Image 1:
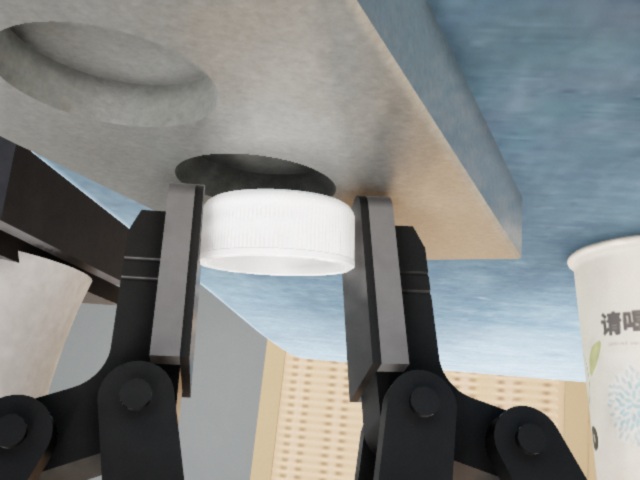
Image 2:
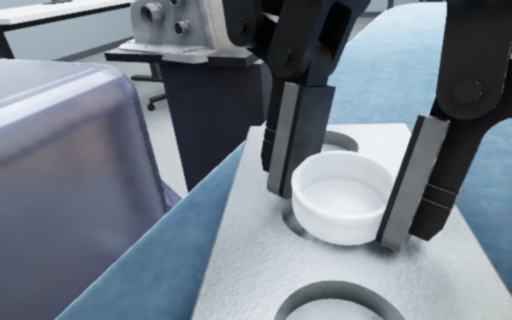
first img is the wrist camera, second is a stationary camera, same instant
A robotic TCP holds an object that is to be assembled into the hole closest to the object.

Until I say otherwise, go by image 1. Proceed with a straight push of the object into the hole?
Not yet. Swing the object's rear end 3° to the left and 4° nearer to the camera, pivoting on its leading end. Move the object 0.5 cm to the left and 0.2 cm nearer to the camera. Then guide it straight in.
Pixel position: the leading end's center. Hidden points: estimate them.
(279, 203)
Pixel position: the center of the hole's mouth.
(256, 183)
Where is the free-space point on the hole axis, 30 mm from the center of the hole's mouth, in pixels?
(239, 327)
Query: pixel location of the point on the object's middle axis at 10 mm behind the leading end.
(277, 251)
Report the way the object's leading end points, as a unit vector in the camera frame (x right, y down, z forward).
[0.03, -0.99, 0.17]
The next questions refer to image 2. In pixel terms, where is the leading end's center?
(340, 210)
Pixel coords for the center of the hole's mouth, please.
(328, 209)
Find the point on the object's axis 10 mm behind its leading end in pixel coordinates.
(343, 188)
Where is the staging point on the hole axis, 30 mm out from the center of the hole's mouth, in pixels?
(332, 132)
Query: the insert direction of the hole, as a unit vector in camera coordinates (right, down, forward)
[0.08, 0.86, 0.51]
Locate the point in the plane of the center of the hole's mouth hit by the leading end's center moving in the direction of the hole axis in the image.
(340, 218)
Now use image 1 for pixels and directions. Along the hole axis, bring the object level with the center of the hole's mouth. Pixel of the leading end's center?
(280, 188)
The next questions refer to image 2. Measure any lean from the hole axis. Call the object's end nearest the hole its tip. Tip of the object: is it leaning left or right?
Left.
